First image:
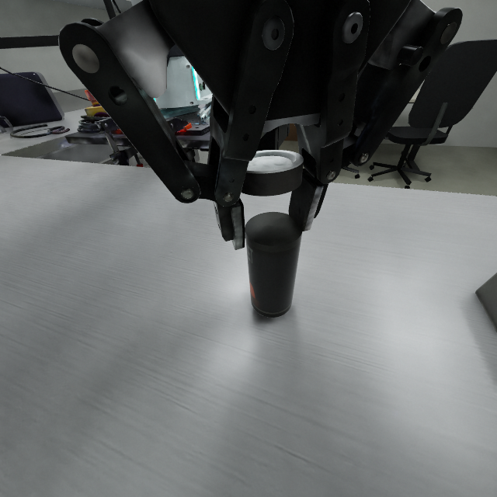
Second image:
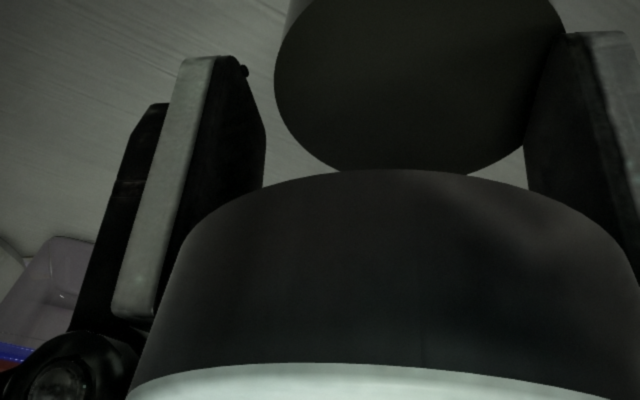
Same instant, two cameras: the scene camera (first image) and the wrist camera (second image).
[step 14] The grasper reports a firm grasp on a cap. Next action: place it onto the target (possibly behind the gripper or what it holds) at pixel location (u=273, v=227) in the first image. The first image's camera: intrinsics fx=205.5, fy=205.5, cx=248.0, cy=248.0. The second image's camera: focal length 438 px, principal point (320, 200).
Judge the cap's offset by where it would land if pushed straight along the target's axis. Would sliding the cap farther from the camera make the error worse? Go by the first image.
Yes

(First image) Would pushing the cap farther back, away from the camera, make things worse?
Yes

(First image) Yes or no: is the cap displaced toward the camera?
No

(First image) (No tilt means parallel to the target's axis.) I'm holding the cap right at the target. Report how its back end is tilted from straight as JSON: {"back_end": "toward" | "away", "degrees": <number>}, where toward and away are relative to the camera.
{"back_end": "away", "degrees": 3}

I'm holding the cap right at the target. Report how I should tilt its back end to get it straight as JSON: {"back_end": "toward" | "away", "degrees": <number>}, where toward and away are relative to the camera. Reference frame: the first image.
{"back_end": "toward", "degrees": 3}

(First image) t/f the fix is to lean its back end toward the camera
true

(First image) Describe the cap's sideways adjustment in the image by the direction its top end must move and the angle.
Right, 2°

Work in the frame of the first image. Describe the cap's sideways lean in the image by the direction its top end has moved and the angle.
Left, 2°

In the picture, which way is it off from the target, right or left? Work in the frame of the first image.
left
